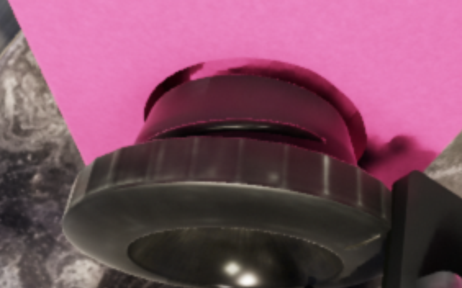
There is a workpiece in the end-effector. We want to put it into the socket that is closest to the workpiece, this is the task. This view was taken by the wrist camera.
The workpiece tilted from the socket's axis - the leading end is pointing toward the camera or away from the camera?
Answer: Toward

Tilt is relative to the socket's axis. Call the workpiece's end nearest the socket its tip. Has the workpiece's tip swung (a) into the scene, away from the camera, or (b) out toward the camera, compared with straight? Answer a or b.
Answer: b

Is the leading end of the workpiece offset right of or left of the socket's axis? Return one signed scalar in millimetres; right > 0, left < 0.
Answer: -2.5

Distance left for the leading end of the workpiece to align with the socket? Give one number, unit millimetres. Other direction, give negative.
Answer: -2.5

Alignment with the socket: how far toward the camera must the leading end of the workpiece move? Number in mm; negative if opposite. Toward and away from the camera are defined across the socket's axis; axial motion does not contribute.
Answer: -1.8

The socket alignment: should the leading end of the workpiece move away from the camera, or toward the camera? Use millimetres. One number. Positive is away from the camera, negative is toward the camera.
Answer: 1.8
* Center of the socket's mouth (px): (257,139)
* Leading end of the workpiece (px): (250,139)
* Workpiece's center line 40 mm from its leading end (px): (238,258)
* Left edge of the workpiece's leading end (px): (150,129)
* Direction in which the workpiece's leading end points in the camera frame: [0.04, -0.87, 0.50]
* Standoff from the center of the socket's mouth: 1.5 mm
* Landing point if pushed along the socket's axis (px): (250,135)
